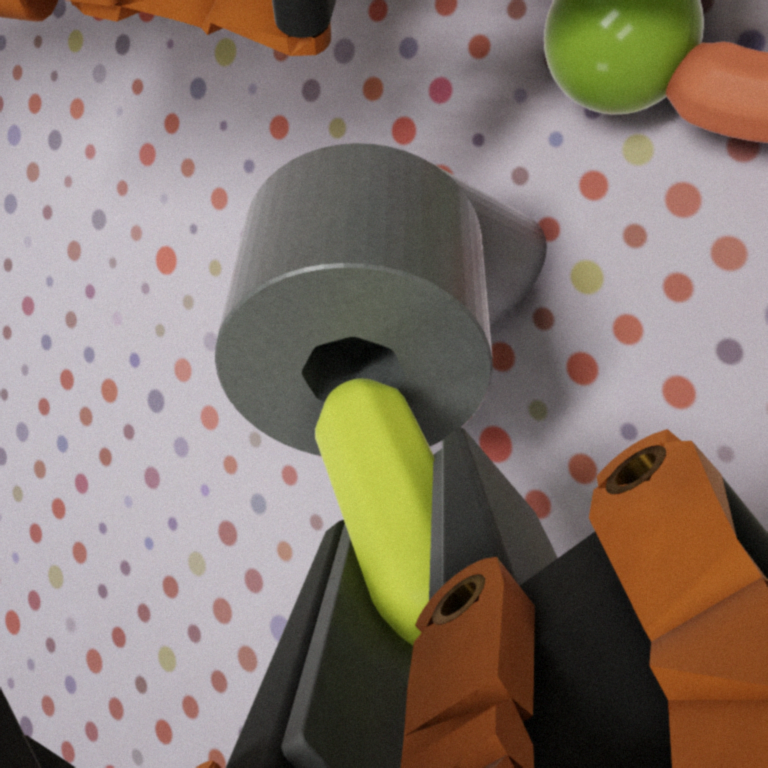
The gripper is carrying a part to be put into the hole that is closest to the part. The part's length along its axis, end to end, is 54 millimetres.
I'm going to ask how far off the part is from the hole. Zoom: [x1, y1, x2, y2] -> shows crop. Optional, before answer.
[160, 320, 560, 720]
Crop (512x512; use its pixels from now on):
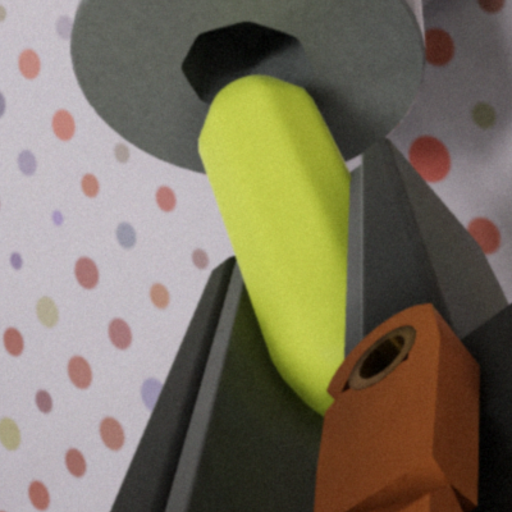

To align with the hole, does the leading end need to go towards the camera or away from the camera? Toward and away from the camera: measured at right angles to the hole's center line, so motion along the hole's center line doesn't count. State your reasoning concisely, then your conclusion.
Leading end at [249, 106], hole at [247, 70]
Gap along the axis ≈ 2.9 mm
Pushed straight in, it lands at [250, 92]
Its miss has a component of 22.1 px away from the camera
Scale that way ≈ 4.58 px/mm
Offset = 22.1 / 4.58 = 4.8 mm
=> towards

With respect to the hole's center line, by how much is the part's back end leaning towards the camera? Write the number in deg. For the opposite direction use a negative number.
10

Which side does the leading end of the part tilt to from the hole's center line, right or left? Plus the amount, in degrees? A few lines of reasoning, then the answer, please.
Leading end at [249, 106]
30 mm back along its center line: [309, 246]
If it were straight, that would be at [238, 274]
The difference has a component of 68.0 px right
At about 7.64 px/mm, that's 68.0 / 7.64 = 8.9 mm
Its back end leans asin(8.9 / 30) = 17° that way, so its leading end points left
=> left, 17°
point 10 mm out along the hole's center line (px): [244, 120]
